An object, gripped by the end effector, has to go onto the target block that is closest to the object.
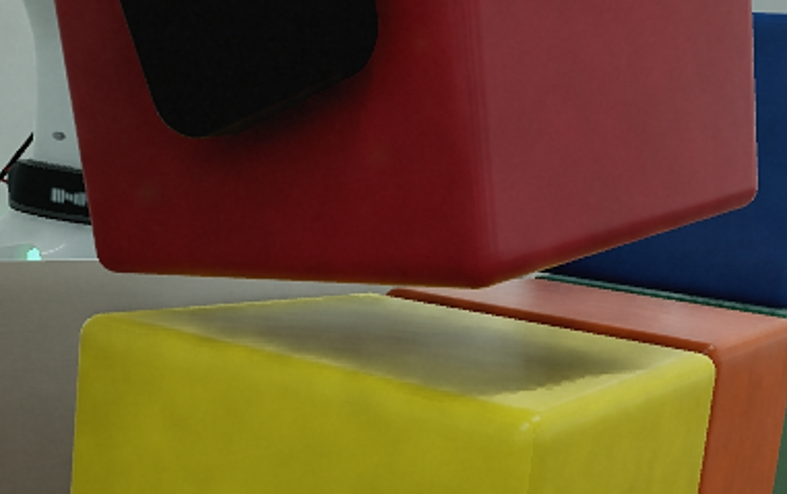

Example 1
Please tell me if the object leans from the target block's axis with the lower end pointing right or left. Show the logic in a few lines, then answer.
Lower end at (438, 239)
20 mm back along its center line: (419, 40)
If it were straight, that would be at (460, 42)
The difference has a component of 40.5 px left
At about 9.99 px/mm, that's 40.5 / 9.99 = 4.1 mm
Its top leans asin(4.1 / 20) = 12° that way, so its lower end points right
=> right

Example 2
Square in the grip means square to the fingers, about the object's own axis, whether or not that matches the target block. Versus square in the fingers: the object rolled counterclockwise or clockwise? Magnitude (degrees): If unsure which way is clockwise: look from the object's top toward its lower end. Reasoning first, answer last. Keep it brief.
Across its lower end, its midline runs from (278, 238) to (651, 241)
Square in the fingers, that would run from (261, 241) to (664, 236)
So it's rolled about 6° clockwise
=> clockwise, 6°

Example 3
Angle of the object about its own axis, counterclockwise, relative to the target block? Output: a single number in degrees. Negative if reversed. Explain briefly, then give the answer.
Across its lower end, its midline runs from (278, 238) to (651, 241)
Matched to the target block, that would run from (254, 243) to (669, 234)
So it's rolled about 9° clockwise
=> -9

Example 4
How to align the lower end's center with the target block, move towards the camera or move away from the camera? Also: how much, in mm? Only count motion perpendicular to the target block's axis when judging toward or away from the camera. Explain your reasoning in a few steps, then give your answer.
Lower end at (438, 239), target block at (427, 335)
Gap along the axis ≈ 10.1 mm
Pushed straight on, it lands at (428, 335)
Its miss has a component of 0.4 px towards the camera
Scale that way ≈ 1.47 px/mm
Offset = 0.4 / 1.47 = 0.3 mm
=> away, 0.3 mm

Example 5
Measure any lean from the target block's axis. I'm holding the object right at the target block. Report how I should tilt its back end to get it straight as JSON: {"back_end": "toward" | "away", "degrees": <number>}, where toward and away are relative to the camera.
{"back_end": "away", "degrees": 4}

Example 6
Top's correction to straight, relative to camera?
4° away from the camera.

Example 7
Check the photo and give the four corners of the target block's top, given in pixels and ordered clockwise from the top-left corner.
(73, 311), (366, 290), (721, 354), (540, 418)

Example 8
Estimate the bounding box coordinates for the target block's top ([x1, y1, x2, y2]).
[73, 290, 721, 418]

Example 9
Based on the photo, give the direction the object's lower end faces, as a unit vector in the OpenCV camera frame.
[0.09, 0.97, 0.21]

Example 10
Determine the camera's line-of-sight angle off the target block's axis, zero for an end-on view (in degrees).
81°

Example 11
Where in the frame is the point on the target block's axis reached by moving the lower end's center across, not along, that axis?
(437, 239)
